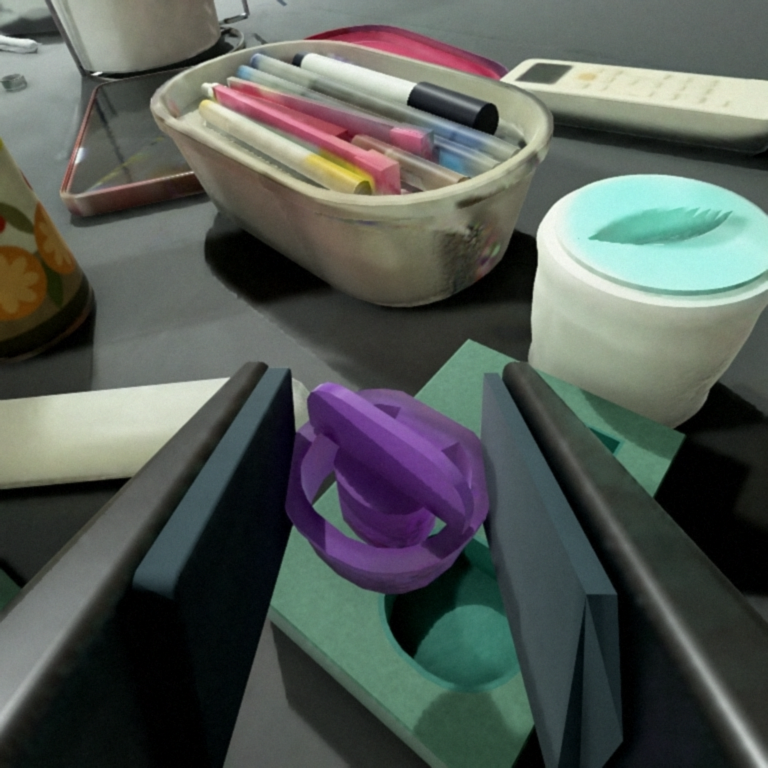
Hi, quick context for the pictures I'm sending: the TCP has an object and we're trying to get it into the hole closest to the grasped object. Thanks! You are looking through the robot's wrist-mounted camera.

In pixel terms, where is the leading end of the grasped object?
(386, 509)
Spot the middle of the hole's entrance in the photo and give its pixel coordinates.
(459, 601)
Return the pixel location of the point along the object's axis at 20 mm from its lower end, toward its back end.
(385, 432)
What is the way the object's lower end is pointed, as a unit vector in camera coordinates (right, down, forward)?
[0.01, 0.66, 0.75]
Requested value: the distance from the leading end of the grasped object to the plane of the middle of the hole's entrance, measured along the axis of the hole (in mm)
35.7 mm
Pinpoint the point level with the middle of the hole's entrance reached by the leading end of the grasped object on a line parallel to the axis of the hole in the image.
(401, 595)
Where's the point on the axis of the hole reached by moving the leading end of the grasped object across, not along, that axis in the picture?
(463, 515)
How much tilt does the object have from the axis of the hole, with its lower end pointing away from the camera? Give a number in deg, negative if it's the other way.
0
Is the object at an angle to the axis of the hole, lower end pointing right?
No
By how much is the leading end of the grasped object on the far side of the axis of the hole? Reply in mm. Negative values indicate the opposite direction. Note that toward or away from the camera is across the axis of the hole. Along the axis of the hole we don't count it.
+1.6
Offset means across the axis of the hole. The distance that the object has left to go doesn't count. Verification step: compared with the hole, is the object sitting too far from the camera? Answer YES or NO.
YES
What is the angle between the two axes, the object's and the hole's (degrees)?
4°
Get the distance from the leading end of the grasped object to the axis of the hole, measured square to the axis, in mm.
11.6 mm
